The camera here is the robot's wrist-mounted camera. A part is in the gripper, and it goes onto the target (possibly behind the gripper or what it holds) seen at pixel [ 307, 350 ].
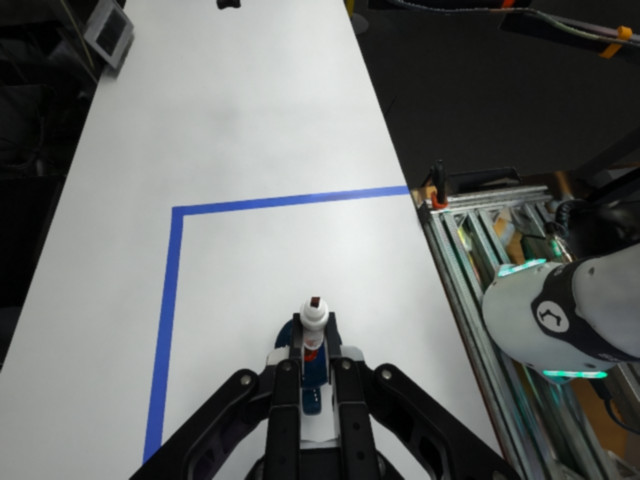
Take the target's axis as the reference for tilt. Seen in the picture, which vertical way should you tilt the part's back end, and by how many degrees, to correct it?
Down, 8°
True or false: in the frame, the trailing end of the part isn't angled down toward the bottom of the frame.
True
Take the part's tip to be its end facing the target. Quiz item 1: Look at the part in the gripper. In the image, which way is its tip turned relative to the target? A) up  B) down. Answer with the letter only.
B
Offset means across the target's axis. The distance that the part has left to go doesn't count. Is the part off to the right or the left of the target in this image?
The right
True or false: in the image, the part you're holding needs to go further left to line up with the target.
True
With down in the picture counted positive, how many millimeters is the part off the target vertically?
-9.3 mm
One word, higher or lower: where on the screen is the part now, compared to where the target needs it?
higher
